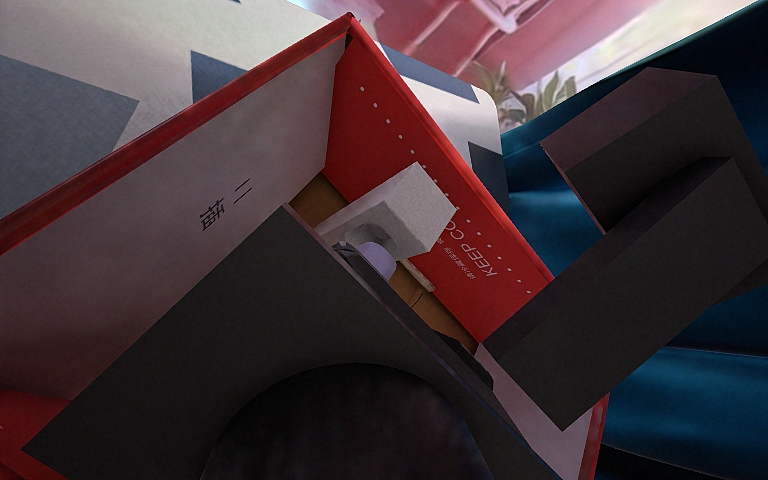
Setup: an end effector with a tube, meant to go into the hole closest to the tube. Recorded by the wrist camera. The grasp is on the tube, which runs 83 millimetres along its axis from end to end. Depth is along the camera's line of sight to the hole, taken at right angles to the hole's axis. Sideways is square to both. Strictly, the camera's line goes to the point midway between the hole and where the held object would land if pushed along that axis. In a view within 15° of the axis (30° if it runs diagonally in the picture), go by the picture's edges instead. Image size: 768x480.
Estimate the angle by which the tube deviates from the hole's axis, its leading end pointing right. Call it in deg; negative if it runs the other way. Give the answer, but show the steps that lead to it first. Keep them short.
Leading end at (368, 261)
10 mm back along its center line: (358, 274)
If it were straight, that would be at (357, 274)
The difference has a component of 0.8 px right
At about 1.97 px/mm, that's 0.8 / 1.97 = 0.4 mm
Its rear end leans asin(0.4 / 10) = 2° that way, so its leading end points left
Final answer: -2

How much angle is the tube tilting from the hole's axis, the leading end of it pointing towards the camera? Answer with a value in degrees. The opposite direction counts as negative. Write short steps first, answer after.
Leading end at (368, 261)
10 mm back along its center line: (358, 274)
If it were straight, that would be at (357, 274)
The difference has a component of 0.7 px closer to the camera
At about 0.85 px/mm, that's 0.7 / 0.85 = 0.8 mm
Its rear end leans asin(0.8 / 10) = 5° that way, so its leading end points farther from the camera
Final answer: -5

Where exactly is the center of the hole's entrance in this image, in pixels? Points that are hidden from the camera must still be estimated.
(369, 242)

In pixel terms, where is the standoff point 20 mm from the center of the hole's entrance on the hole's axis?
(348, 268)

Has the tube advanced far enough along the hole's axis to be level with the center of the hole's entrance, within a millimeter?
no

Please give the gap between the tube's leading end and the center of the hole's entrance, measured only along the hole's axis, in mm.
10.6

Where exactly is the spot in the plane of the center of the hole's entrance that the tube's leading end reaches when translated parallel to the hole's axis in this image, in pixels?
(379, 247)
